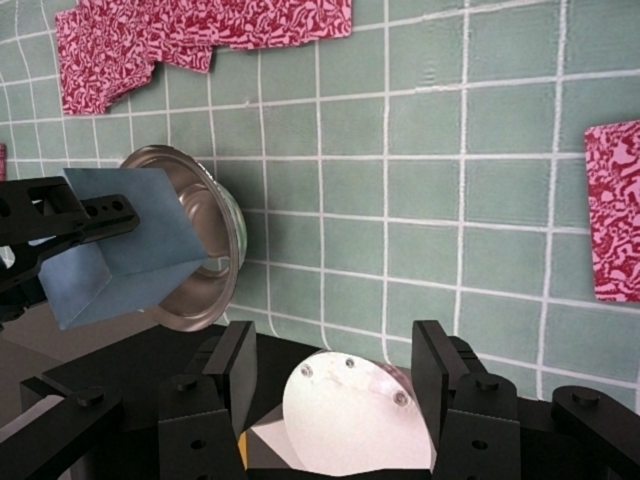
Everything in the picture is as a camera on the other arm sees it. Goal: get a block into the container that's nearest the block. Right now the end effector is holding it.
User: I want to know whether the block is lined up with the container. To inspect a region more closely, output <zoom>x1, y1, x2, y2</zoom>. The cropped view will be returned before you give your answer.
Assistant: <zoom>0, 10, 340, 350</zoom>
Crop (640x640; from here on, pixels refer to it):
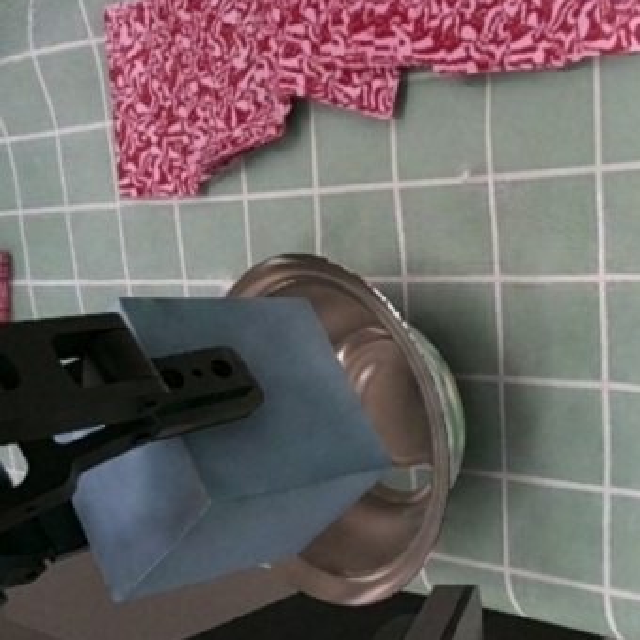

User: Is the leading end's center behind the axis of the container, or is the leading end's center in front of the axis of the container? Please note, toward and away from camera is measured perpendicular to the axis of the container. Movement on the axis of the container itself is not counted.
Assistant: in front

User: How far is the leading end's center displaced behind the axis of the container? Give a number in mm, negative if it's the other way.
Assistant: -8.1

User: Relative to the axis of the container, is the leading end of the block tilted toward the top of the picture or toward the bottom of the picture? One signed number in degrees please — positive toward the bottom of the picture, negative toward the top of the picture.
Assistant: 5

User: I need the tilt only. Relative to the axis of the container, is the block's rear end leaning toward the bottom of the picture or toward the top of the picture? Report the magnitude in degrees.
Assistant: 5 degrees up

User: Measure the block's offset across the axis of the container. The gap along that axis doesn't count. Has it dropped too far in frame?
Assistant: No

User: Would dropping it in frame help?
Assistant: Yes
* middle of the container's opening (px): [312, 435]
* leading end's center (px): [301, 430]
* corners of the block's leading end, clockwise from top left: [308, 295], [395, 466], [294, 558], [219, 399]
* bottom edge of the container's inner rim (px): [356, 601]
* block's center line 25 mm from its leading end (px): [240, 438]
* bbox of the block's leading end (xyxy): [219, 295, 395, 558]
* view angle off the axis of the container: 50 degrees

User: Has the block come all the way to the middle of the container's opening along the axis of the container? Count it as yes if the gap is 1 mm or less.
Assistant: no
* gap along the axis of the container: 11.4 mm
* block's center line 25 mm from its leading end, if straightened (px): [243, 444]
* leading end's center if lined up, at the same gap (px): [288, 441]
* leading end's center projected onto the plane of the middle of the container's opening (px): [325, 425]
